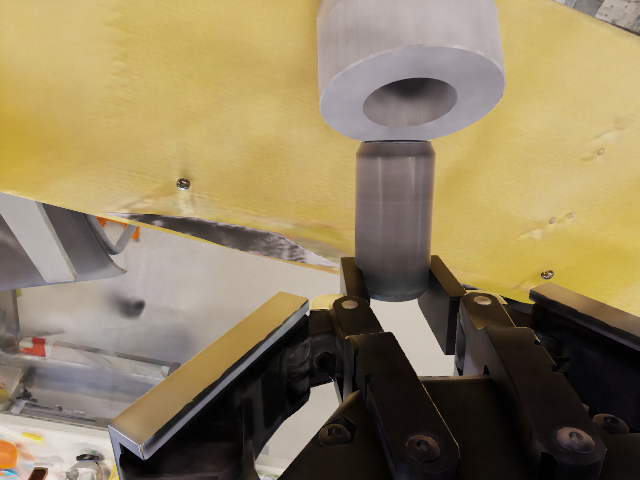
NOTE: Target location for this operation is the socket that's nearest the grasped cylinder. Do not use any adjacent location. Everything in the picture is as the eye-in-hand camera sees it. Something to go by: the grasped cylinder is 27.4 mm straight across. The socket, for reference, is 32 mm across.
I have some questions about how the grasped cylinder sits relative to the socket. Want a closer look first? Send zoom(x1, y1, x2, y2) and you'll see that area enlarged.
zoom(140, 0, 520, 380)
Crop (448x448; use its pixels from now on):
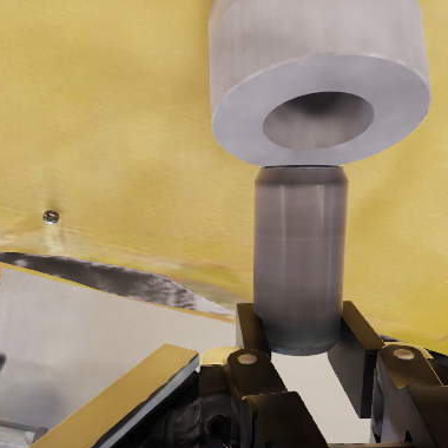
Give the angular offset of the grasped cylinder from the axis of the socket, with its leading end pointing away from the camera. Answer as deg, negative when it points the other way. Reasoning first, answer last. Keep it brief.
If it were straight, the grasped cylinder would be seen about 65° from end-on
It's seen about 93° from end-on
Its rear end leans 93 - 65 = 28° away from the camera, so its leading end points towards the camera
Final answer: -28
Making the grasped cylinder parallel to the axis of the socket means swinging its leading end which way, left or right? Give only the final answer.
left
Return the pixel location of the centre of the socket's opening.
[317, 123]
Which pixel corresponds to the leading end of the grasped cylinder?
[301, 166]
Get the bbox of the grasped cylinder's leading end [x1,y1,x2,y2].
[258, 164, 345, 169]
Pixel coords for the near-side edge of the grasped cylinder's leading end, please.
[297, 169]
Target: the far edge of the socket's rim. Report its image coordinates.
[318, 149]
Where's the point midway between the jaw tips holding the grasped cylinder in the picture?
[291, 324]
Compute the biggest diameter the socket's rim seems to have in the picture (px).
113 px
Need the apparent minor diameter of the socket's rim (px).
56 px
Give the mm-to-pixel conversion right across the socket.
3.5
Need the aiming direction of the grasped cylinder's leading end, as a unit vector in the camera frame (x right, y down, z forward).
[-0.02, -0.96, -0.27]
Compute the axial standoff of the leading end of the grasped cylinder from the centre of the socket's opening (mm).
13.0 mm
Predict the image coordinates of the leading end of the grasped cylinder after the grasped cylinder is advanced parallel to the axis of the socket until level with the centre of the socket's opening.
[298, 126]
